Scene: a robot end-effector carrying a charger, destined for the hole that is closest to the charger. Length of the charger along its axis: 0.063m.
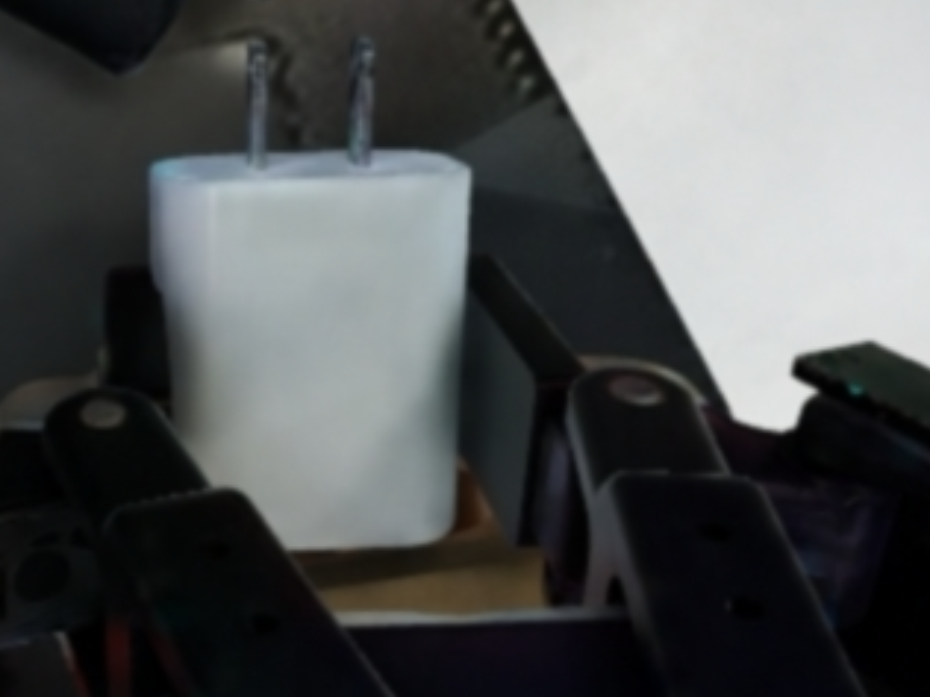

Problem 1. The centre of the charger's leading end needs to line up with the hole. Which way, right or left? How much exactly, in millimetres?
6 mm right

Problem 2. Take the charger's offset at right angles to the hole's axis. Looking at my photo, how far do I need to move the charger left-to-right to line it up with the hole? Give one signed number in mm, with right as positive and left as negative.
+6 mm

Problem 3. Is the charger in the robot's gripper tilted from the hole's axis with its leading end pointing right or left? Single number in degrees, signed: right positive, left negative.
-7.7

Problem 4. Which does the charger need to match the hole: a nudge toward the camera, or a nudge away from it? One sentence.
It needs a nudge away from the camera.

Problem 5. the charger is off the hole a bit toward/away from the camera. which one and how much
toward, 10 mm
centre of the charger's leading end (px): (301, 514)
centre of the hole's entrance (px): (346, 510)
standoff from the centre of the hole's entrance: 5 mm
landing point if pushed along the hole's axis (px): (306, 545)
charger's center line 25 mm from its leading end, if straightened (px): (277, 338)
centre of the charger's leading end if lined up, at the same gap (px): (342, 480)
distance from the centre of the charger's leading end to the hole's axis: 12 mm
